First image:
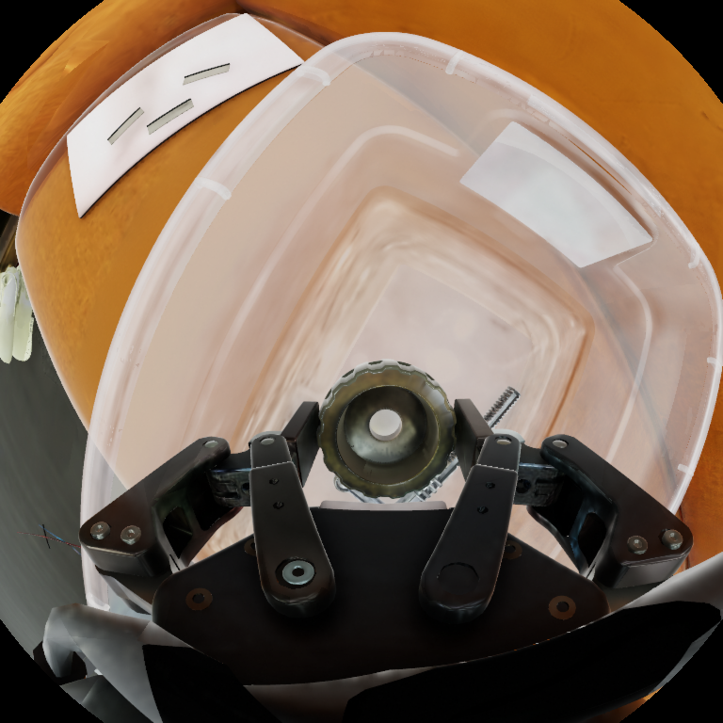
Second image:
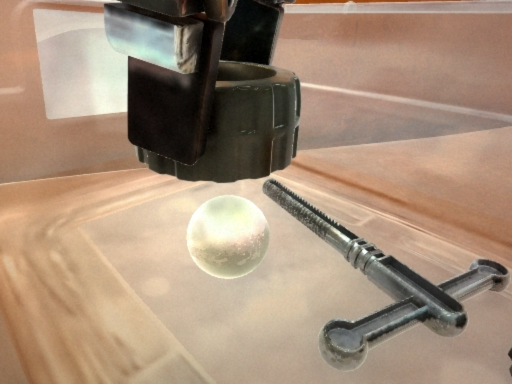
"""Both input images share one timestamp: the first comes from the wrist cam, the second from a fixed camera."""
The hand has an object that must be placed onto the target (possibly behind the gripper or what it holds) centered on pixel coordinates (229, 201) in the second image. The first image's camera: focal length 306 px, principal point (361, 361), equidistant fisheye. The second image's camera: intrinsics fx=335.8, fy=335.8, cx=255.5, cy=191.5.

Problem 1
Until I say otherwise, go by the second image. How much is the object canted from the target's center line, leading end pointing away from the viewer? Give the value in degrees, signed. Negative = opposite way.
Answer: 0
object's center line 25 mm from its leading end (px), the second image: (217, 83)
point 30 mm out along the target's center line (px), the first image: (387, 434)
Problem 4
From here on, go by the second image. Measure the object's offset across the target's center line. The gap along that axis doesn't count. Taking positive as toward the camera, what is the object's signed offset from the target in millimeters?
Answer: -0.9 mm
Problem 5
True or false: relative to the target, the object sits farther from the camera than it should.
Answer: True
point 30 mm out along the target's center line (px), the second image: (231, 133)
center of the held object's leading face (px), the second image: (218, 149)
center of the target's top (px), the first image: (384, 419)
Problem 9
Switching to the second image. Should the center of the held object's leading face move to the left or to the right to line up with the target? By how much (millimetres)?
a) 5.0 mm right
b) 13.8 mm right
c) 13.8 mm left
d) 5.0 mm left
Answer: a
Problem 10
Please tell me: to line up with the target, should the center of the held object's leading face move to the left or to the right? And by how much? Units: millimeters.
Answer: right, 5.0 mm
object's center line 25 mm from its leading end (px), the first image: (387, 434)
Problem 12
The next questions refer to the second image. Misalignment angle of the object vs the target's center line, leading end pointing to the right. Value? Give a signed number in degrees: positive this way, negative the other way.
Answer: 1
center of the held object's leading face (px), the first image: (384, 420)
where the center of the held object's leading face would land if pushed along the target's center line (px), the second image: (217, 200)
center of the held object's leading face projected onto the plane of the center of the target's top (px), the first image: (382, 410)
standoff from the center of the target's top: 22.8 mm
